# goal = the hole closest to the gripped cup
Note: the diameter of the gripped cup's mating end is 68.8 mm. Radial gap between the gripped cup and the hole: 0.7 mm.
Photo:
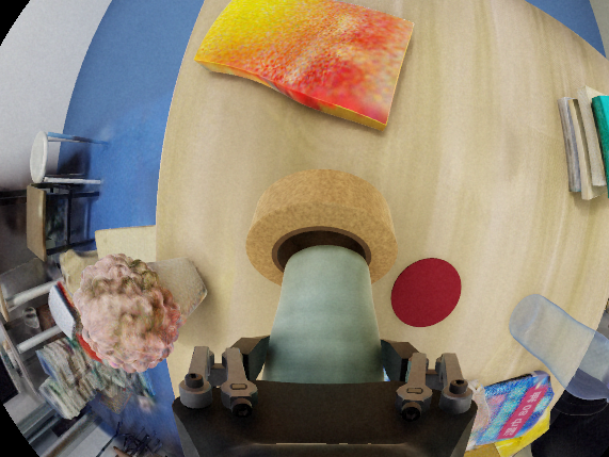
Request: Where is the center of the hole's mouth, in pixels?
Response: (321, 259)
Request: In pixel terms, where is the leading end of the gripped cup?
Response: (326, 267)
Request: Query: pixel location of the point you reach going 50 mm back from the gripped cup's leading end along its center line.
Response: (325, 326)
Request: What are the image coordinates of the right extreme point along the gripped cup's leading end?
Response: (365, 268)
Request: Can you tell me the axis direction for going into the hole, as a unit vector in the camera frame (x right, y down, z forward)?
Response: [0.04, -0.72, 0.69]
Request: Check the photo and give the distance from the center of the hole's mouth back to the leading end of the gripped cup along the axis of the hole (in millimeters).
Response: 2.5 mm
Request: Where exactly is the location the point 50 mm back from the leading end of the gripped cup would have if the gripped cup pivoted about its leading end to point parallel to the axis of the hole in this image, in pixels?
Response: (325, 325)
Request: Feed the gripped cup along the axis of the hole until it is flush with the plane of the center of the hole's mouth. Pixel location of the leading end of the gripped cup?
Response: (327, 265)
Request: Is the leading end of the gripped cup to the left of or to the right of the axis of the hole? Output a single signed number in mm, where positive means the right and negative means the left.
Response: 4.8
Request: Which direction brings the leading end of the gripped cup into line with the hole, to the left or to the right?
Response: left
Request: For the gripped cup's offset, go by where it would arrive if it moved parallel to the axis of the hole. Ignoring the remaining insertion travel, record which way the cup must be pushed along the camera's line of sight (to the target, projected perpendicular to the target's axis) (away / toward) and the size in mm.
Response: Toward, 7.0 mm
